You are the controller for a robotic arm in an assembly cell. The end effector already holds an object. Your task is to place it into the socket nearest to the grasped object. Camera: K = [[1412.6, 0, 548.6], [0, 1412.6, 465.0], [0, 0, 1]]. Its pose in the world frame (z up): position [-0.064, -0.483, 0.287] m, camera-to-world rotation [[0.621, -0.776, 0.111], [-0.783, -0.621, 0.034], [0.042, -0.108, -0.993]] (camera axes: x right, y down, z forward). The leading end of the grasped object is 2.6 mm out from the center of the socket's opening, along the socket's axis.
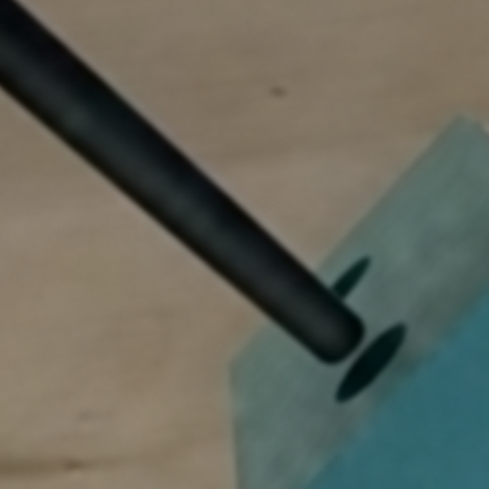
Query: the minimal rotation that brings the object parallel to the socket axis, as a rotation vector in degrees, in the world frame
[-1, 0, 1]

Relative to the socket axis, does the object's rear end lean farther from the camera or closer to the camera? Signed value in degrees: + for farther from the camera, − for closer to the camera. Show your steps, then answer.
If it were straight, the object would be seen about 76° from end-on
It's seen about 75° from end-on
Its rear end leans 76 - 75 = 1° closer to the camera, so its leading end points farther from the camera
=> -1

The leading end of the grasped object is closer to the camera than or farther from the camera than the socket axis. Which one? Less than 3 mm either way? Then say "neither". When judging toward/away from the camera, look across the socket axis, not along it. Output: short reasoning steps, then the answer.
Leading end at (351, 349), socket at (370, 362)
Gap along the axis ≈ 2.6 mm
Pushed straight in, it lands at (369, 365)
Its miss has a component of 1.0 px closer to the camera
Scale that way ≈ 2.48 px/mm
Offset = 1.0 / 2.48 = 0.4 mm
=> neither

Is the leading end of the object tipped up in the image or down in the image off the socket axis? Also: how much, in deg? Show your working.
Leading end at (351, 349)
30 mm back along its center line: (127, 150)
If it were straight, that would be at (123, 153)
The difference has a component of 4.8 px up in the image
At about 10.23 px/mm, that's 4.8 / 10.23 = 0.5 mm
Its rear end leans asin(0.5 / 30) = 1° that way, so its leading end points down in the image
=> 1° down

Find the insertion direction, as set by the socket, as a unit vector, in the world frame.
[0.00, -0.90, -0.43]

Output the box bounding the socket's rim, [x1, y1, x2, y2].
[334, 322, 407, 403]

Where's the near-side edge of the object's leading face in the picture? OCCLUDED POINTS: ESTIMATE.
(357, 354)

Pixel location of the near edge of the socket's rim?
(381, 372)

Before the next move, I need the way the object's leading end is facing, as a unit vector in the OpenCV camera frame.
[0.68, 0.62, 0.40]
